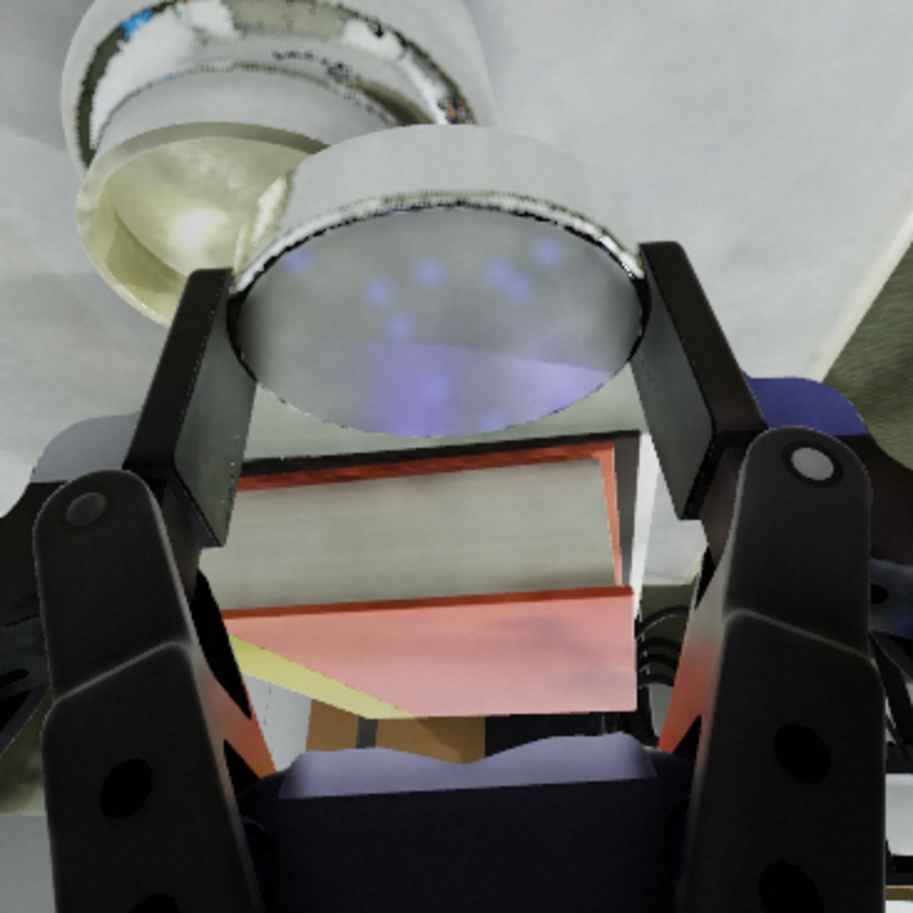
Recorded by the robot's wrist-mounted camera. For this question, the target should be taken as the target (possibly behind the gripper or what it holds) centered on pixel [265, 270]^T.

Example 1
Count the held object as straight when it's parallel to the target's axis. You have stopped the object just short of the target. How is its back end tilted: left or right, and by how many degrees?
Right, 4°
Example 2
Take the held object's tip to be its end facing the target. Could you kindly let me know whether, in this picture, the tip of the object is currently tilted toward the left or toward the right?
The tip is tilted toward the left.
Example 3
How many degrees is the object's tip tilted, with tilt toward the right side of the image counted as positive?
-4°
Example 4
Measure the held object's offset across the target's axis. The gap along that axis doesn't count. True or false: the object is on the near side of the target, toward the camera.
True
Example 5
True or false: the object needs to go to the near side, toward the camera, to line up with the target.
False
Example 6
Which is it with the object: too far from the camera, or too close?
Too close to the camera, 9.7 mm.
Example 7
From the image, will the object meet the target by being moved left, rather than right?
Yes
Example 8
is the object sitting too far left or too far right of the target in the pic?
too far right
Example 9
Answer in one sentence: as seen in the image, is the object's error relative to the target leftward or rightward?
Its error is rightward.
